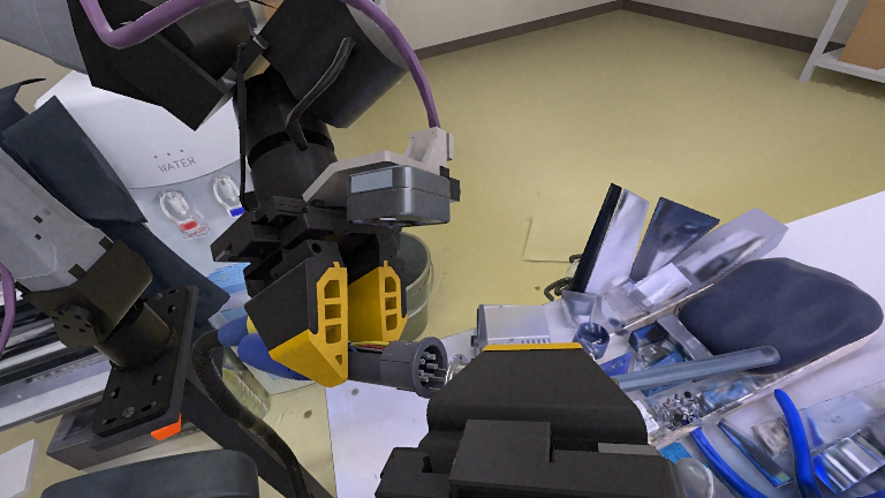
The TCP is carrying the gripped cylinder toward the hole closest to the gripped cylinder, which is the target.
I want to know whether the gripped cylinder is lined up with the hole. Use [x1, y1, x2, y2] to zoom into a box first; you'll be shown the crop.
[390, 310, 510, 430]
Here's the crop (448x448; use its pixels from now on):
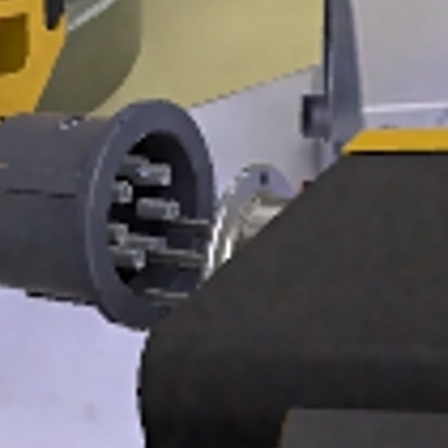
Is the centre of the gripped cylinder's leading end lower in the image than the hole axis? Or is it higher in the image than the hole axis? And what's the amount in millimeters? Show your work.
Leading end at (166, 266), hole at (156, 213)
Gap along the axis ≈ 1.5 mm
Pushed straight in, it lands at (157, 265)
Its miss has a component of 51.4 px toward the bottom of the picture
Scale that way ≈ 7.8 px/mm
Offset = 51.4 / 7.8 = 6.6 mm
So: Lower, 6.6 mm
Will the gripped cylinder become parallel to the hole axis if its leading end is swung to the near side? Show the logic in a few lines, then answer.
If it were straight, the gripped cylinder would be seen about 56° from end-on
It's seen about 61° from end-on
Its tail end leans 61 - 56 = 5° to the far side, so its leading end points to the near side
So: No
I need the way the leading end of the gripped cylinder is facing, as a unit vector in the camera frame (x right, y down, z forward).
[-0.88, 0.05, 0.47]
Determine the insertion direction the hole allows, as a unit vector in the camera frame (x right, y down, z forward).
[-0.83, 0.08, 0.55]
